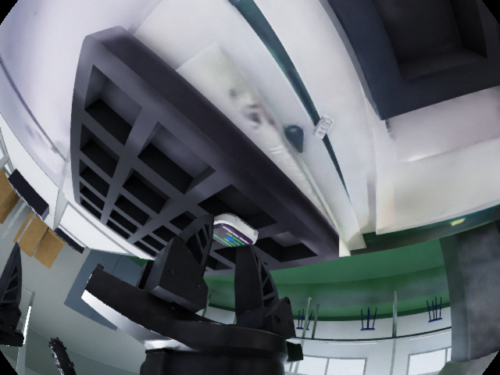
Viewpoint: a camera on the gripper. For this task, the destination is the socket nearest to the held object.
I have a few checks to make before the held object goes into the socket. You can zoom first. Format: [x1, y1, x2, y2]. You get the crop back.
[170, 150, 310, 290]
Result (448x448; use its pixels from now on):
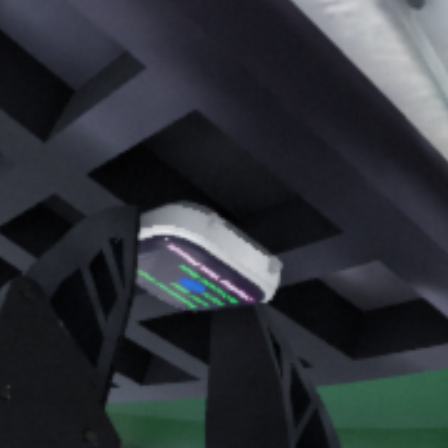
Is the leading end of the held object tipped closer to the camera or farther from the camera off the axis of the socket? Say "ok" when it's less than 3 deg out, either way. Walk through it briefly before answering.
Leading end at [195, 240]
10 mm back along its center line: [182, 273]
If it were straight, that would be at [184, 272]
The difference has a component of 1.5 px farther from the camera
At about 1.7 px/mm, that's 1.5 / 1.7 = 0.9 mm
Its tail end leans asin(0.9 / 10) = 5° that way, so its leading end points closer to the camera
Answer: Closer
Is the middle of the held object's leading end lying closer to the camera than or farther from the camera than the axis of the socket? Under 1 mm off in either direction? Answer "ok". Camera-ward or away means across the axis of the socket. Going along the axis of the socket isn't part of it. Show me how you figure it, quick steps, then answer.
Leading end at [195, 240], socket at [210, 203]
Gap along the axis ≈ 14.8 mm
Pushed straight in, it lands at [211, 196]
Its miss has a component of 6.7 px closer to the camera
Scale that way ≈ 1.94 px/mm
Offset = 6.7 / 1.94 = 3.5 mm
Answer: Closer
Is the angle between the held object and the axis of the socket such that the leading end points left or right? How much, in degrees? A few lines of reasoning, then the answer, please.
Leading end at [195, 240]
10 mm back along its center line: [182, 273]
If it were straight, that would be at [184, 272]
The difference has a component of 1.7 px left
At about 3.89 px/mm, that's 1.7 / 3.89 = 0.4 mm
Its tail end leans asin(0.4 / 10) = 2° that way, so its leading end points right
Answer: Right, 2 deg
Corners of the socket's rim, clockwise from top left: [84, 174], [195, 107], [346, 233], [220, 272]
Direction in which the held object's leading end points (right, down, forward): [0.31, -0.75, 0.58]
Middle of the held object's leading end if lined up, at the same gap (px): [194, 246]
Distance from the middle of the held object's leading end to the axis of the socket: 3.5 mm
